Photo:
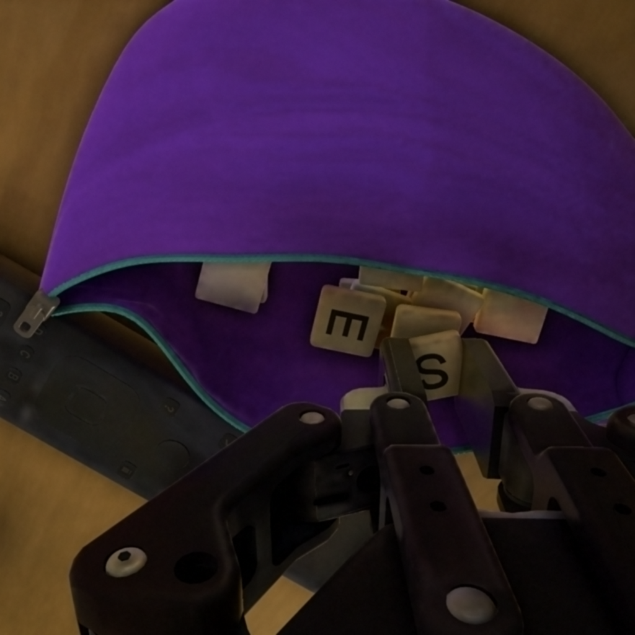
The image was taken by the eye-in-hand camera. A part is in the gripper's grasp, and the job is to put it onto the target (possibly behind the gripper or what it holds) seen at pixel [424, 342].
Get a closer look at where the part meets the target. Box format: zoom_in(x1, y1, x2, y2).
zoom_in(360, 270, 530, 440)
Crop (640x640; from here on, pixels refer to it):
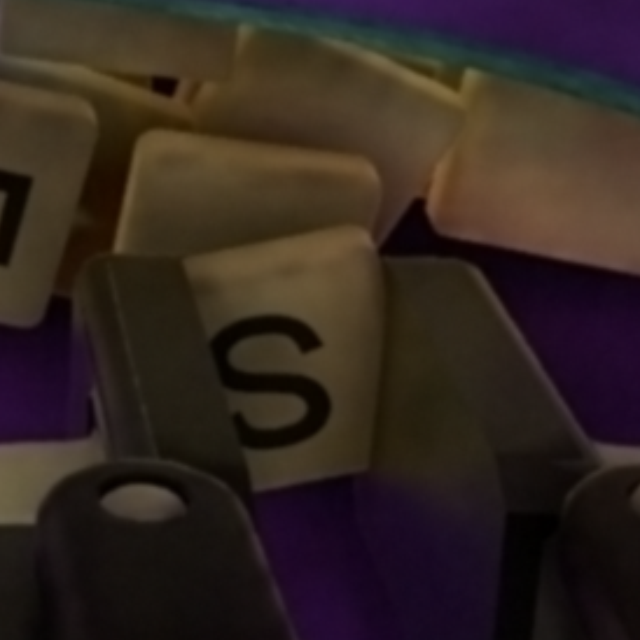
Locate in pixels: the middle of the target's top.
[240, 274]
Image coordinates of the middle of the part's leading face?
[259, 353]
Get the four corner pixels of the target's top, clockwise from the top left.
[143, 148], [389, 181], [333, 393], [98, 363]
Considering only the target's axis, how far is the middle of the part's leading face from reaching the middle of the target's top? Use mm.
6.8 mm
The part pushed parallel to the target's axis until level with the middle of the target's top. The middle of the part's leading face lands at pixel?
[247, 310]
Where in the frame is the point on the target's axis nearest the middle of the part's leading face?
[253, 316]
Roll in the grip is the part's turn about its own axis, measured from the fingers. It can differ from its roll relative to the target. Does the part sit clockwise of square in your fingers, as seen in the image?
No
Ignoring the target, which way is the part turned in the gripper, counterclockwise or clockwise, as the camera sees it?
It's turned counterclockwise in the gripper.
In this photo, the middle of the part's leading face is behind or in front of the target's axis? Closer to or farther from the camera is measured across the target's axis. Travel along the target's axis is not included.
Behind
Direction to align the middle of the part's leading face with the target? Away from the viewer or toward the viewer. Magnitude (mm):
Toward, 3.2 mm
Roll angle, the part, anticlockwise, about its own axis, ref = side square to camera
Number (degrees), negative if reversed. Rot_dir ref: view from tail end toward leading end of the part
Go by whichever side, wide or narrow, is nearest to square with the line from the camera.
-7
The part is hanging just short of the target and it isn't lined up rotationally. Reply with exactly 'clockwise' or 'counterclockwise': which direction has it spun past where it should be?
counterclockwise
